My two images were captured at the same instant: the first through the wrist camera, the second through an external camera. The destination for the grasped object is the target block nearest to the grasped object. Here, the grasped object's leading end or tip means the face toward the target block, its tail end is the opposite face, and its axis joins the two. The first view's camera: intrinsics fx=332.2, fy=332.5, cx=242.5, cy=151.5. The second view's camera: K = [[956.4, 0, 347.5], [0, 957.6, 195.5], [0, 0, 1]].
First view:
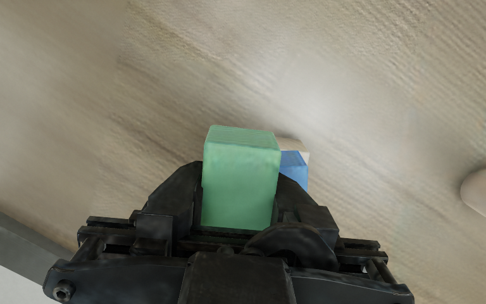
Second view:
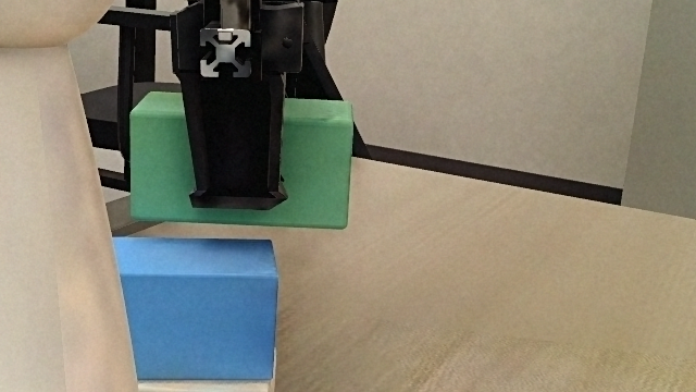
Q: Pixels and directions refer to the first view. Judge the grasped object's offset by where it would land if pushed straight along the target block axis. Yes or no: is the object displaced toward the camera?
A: Yes
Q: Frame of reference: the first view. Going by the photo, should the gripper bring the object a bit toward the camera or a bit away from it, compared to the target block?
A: A bit away from the camera, 23.9 mm.
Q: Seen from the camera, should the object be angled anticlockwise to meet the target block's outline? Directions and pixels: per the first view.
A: Yes
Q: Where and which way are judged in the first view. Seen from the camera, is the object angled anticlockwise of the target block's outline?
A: No
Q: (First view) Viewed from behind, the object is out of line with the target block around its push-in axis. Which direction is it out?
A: Clockwise
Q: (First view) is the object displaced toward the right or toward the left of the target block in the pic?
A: toward the left
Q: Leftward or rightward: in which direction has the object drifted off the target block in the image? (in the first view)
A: Leftward
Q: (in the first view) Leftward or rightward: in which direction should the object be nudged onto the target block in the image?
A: Rightward
